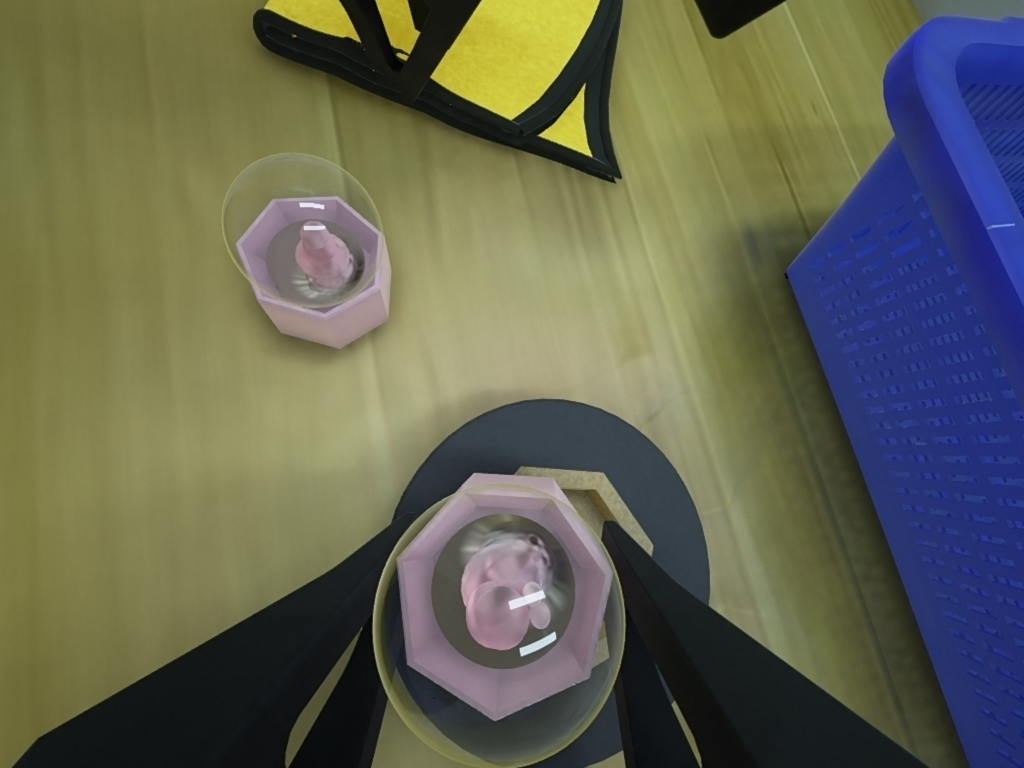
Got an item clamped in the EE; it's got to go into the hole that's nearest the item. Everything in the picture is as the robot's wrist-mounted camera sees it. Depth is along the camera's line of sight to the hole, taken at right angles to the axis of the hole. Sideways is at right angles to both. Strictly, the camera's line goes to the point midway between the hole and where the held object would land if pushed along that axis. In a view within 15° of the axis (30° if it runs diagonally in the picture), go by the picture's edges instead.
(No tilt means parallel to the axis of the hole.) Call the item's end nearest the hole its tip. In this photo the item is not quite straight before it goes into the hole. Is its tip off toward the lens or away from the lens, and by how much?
Away from the lens, 13.0°
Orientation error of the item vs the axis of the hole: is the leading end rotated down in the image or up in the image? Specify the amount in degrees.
Up, 8.1°
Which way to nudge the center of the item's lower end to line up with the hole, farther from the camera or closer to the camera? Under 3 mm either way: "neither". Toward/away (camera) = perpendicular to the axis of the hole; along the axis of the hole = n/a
Farther
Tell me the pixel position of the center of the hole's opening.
(560, 566)
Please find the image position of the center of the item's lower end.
(508, 561)
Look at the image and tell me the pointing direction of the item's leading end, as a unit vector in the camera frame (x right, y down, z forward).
[0.02, 0.22, 0.98]
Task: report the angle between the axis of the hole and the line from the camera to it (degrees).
21.4°
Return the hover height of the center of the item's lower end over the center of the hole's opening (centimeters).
1.06 cm
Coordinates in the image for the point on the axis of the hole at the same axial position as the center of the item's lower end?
(574, 572)
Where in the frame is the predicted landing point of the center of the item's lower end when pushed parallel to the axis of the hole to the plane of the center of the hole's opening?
(499, 556)
